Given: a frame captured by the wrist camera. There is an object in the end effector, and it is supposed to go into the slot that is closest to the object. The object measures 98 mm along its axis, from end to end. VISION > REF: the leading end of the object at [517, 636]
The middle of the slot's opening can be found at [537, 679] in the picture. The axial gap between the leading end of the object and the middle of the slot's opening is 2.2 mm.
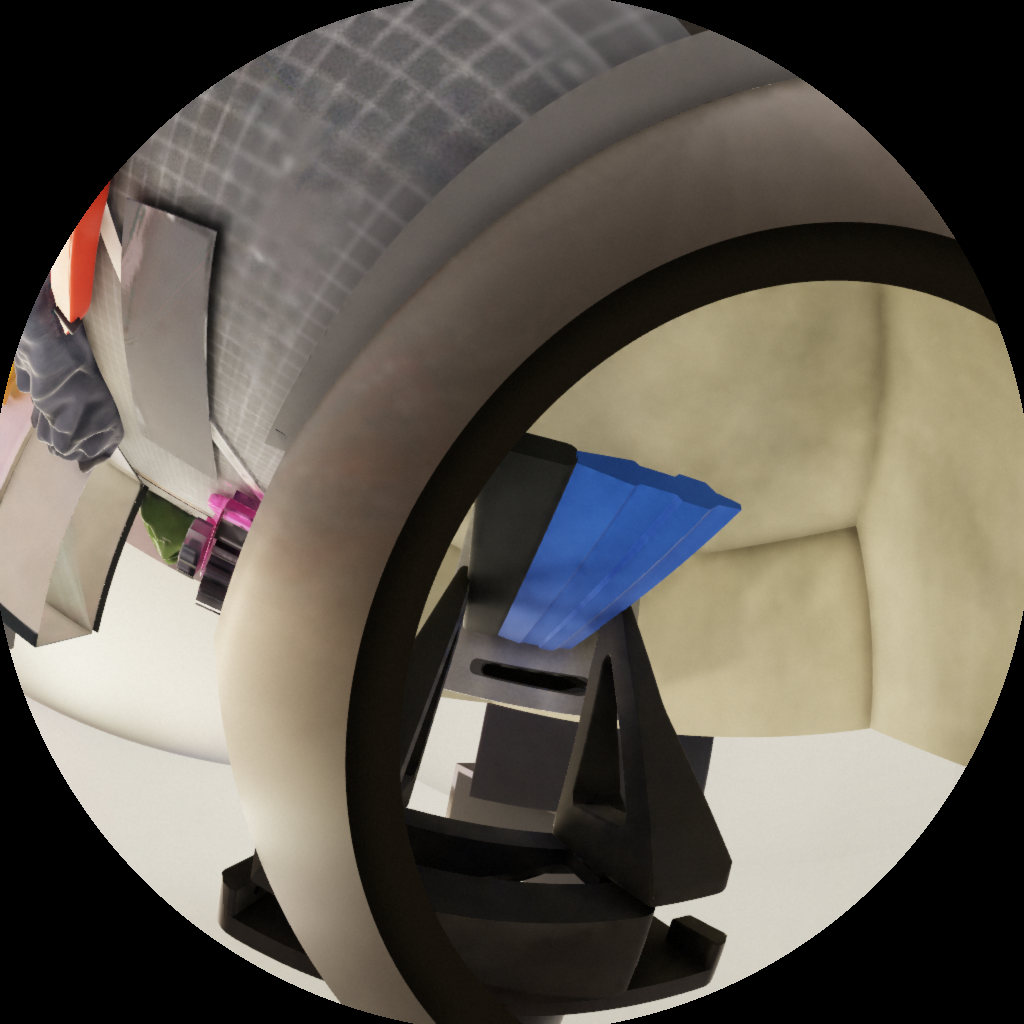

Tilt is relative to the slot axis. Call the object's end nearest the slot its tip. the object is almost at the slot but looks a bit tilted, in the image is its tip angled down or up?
its tip is angled down.
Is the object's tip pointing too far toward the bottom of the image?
Yes
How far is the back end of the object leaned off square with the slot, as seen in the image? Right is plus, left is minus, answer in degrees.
5°
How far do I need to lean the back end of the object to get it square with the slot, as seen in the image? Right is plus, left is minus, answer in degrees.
-5°
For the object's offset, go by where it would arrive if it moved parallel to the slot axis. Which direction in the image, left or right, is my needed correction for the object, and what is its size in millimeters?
Right, 8 mm
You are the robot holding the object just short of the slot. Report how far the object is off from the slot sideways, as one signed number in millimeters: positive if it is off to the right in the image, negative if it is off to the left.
-8 mm
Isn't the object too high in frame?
Yes
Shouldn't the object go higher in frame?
No
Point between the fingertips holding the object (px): [543, 592]
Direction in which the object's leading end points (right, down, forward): [-0.15, 0.54, 0.83]
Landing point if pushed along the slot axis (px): [517, 637]
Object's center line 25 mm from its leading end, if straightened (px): [523, 628]
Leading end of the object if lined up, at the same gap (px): [538, 679]
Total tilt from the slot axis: 9 degrees
